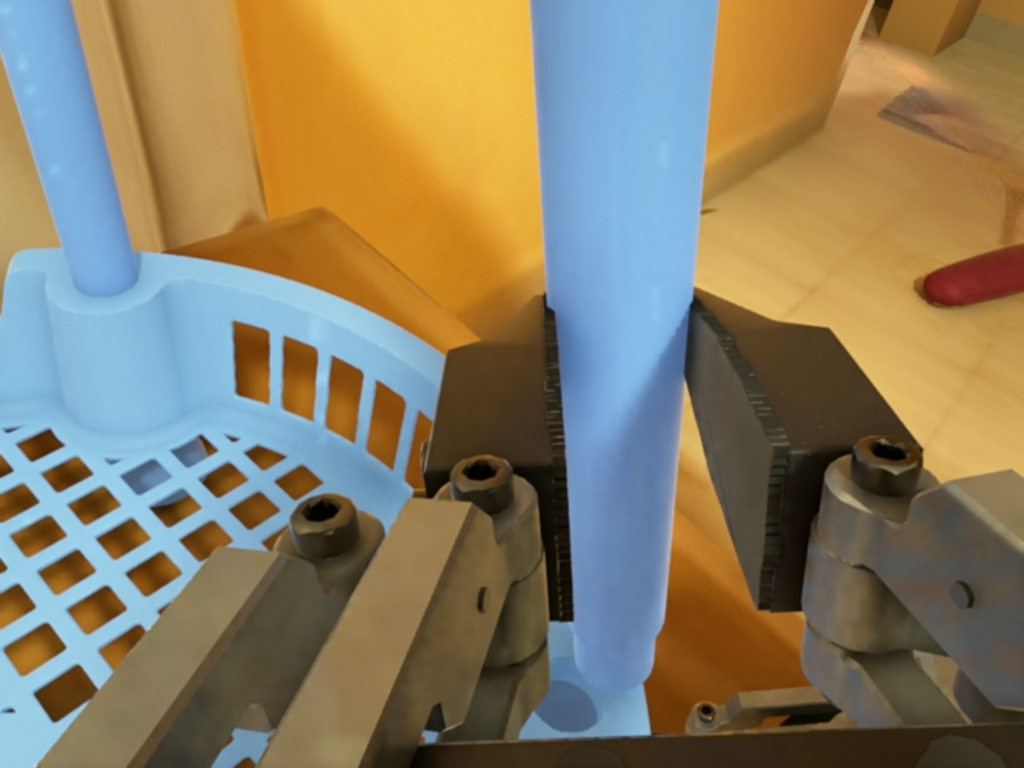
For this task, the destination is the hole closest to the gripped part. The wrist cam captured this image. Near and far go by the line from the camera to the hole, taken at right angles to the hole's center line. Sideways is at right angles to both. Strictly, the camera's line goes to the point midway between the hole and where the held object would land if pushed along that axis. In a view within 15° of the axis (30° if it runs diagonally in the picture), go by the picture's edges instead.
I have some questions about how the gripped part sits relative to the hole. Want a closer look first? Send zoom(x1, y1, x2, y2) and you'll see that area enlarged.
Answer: zoom(420, 368, 820, 768)
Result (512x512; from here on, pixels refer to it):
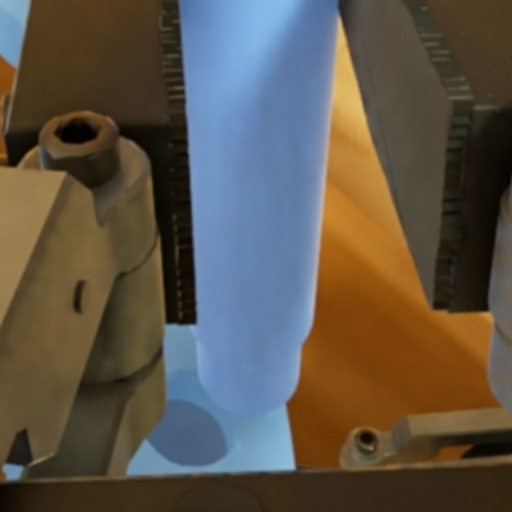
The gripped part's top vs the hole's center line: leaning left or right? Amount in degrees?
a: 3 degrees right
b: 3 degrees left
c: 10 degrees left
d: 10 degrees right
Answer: c
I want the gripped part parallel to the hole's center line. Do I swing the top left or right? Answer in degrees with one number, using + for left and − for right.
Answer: -10
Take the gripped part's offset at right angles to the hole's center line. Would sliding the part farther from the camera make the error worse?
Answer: Yes
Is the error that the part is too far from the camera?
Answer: Yes
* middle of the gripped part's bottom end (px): (248, 371)
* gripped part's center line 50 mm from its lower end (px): (250, 194)
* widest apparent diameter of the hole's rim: 104 px
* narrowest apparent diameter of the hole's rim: 93 px
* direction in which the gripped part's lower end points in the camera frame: [0.08, 0.75, 0.66]
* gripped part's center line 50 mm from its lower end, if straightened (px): (315, 201)
